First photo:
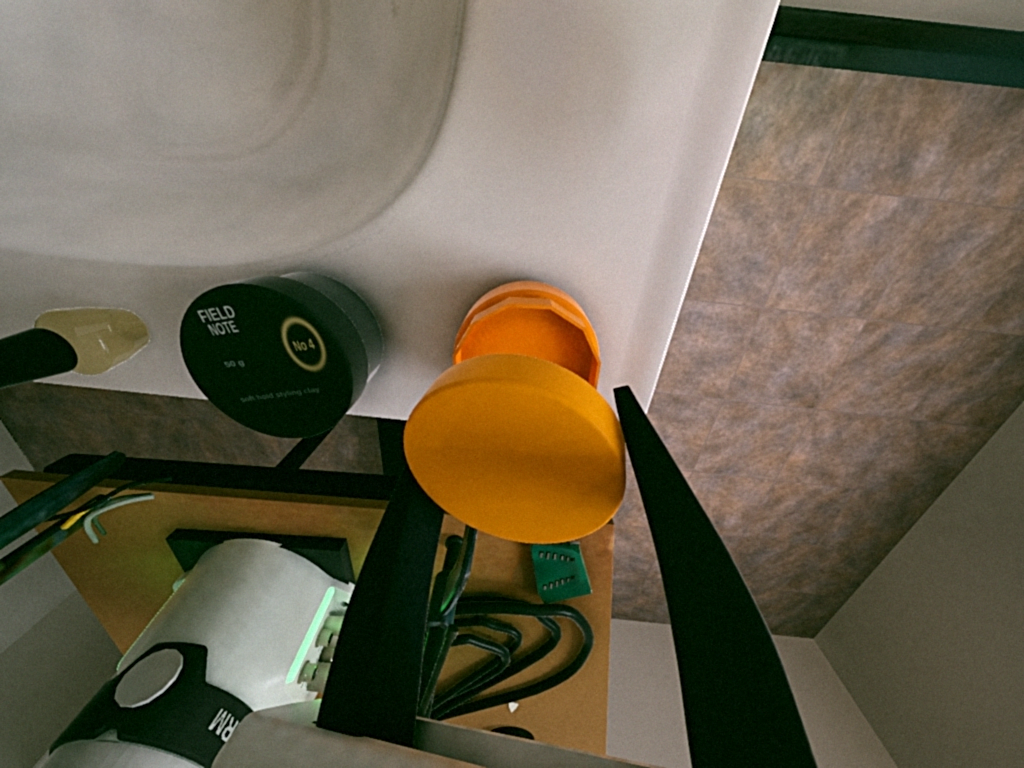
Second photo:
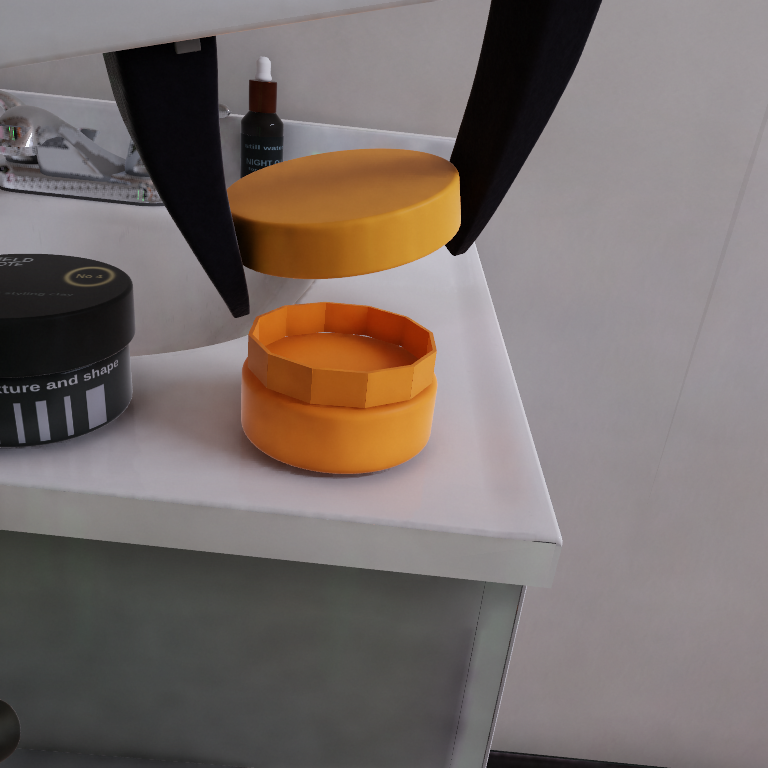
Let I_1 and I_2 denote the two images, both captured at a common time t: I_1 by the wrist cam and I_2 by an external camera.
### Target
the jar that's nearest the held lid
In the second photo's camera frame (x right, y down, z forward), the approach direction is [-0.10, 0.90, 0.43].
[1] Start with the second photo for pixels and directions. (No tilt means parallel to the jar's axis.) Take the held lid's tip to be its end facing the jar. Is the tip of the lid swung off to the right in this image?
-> Yes.
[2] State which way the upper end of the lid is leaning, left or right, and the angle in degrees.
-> Left, 11 degrees
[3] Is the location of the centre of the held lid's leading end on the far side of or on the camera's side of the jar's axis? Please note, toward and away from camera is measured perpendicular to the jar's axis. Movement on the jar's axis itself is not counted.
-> camera's side
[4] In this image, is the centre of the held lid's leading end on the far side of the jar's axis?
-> no
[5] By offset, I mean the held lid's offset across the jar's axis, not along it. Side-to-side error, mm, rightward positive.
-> -2.1 mm
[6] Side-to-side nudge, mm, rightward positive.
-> 2.1 mm
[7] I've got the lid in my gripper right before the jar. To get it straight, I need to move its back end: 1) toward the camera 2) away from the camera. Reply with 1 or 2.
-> 2
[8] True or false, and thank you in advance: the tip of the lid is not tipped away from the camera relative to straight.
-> False
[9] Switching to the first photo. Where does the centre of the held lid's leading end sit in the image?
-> (518, 441)
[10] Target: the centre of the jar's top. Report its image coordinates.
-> (525, 376)
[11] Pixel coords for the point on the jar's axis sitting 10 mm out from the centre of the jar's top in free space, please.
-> (525, 387)
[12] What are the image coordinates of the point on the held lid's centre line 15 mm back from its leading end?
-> (508, 472)
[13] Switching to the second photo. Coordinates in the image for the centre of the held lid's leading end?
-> (345, 231)
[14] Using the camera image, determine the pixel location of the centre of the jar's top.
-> (344, 332)
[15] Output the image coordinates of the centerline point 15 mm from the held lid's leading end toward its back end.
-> (339, 185)
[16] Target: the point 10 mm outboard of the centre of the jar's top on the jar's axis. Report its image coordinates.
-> (346, 306)
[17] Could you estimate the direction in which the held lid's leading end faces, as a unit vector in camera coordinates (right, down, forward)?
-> [0.10, 0.83, 0.54]
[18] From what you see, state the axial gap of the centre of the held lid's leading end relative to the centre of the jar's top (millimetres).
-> 38.0 mm
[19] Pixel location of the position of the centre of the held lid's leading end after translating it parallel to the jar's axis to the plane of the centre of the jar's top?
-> (337, 340)
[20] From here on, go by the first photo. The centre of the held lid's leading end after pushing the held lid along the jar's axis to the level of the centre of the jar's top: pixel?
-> (520, 391)
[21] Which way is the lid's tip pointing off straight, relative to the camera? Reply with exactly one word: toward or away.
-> toward
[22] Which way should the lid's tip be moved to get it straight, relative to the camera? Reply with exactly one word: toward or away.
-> away
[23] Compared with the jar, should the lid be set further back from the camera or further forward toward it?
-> Further forward
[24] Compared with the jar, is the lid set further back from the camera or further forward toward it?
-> Further back
